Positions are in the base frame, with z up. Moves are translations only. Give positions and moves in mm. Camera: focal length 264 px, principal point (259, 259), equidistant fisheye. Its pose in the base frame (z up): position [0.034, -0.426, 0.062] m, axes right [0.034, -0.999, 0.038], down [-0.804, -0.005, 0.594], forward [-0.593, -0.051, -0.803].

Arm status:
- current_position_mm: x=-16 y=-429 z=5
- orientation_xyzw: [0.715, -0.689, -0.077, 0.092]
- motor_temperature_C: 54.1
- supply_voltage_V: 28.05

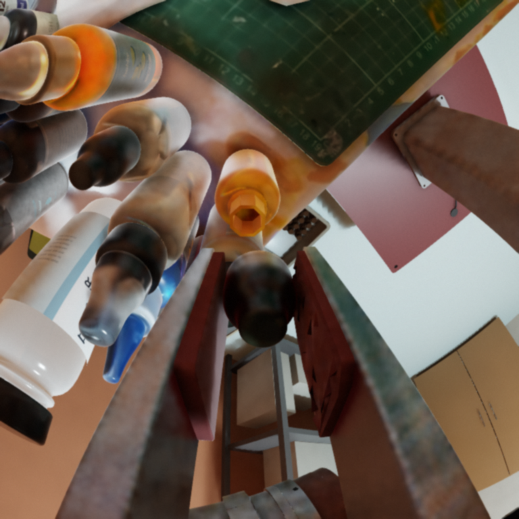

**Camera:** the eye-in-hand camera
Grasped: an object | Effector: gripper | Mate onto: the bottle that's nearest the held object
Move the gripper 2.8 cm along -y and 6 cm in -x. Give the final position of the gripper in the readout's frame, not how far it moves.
x=-76 y=-457 z=5

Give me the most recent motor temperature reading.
54.1 C
